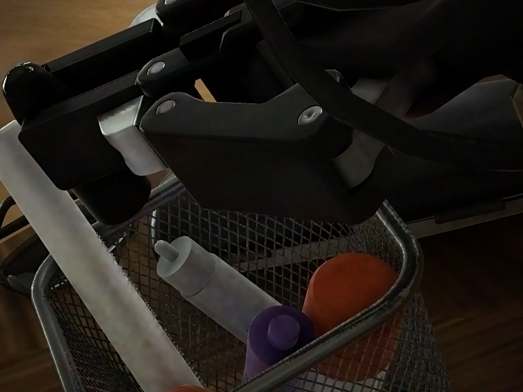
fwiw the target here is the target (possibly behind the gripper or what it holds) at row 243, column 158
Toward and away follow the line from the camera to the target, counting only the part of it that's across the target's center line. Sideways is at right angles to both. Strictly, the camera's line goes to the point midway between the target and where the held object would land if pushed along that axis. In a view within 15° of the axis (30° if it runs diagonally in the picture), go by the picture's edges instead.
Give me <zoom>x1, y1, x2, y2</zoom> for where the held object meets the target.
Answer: <zoom>60, 150, 220, 310</zoom>
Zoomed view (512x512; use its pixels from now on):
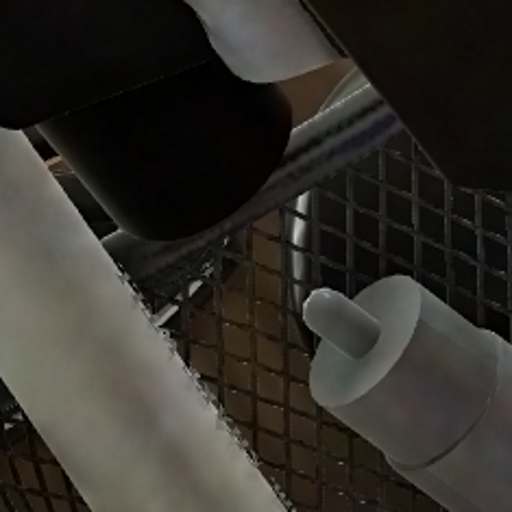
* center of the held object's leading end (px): (202, 158)
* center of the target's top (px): (316, 297)
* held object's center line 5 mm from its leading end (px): (171, 122)
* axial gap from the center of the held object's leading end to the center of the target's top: 23 mm
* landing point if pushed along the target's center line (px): (317, 341)
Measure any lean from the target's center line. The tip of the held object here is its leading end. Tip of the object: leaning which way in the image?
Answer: Right
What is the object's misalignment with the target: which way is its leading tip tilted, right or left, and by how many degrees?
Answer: Right, 7 degrees
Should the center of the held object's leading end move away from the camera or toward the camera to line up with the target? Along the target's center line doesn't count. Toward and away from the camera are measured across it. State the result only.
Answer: away
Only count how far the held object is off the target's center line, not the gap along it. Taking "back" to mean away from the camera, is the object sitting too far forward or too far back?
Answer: too far forward
